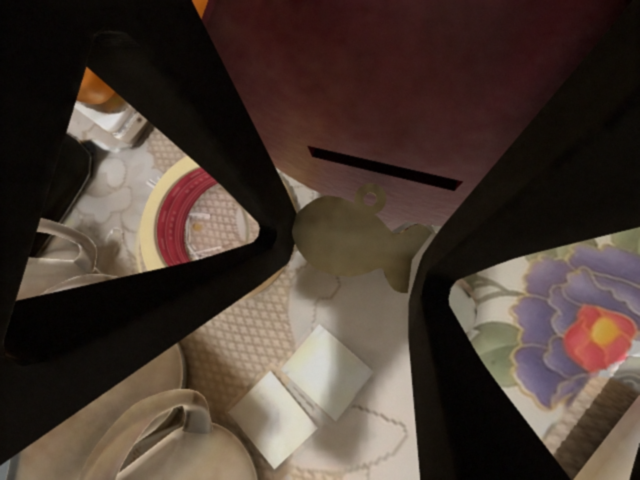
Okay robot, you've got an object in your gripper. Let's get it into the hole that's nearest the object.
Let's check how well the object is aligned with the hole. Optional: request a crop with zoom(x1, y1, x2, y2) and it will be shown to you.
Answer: zoom(260, 110, 550, 400)
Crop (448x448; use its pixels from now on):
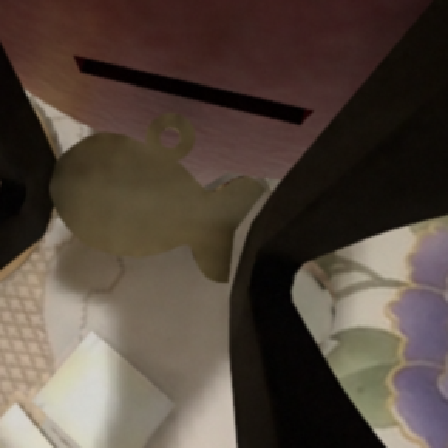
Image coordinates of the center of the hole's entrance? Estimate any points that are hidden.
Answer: (182, 89)
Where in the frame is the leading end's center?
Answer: (177, 114)
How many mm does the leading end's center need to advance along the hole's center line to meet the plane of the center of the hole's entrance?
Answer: 5.4 mm
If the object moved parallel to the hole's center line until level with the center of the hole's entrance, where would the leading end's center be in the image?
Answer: (186, 89)
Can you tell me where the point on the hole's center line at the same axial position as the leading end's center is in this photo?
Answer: (174, 114)
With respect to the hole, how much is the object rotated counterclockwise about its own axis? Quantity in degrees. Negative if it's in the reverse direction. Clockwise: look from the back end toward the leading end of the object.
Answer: -9
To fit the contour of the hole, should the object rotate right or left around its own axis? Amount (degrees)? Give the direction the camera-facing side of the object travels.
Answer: 9 deg left
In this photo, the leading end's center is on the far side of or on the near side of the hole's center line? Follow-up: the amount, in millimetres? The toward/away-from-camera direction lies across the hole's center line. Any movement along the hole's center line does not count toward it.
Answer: 0.3 mm to the near side
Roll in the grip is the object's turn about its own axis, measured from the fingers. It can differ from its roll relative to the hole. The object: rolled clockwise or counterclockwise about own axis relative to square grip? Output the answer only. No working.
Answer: Clockwise
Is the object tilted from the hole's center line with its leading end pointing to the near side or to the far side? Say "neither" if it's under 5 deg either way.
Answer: Near side
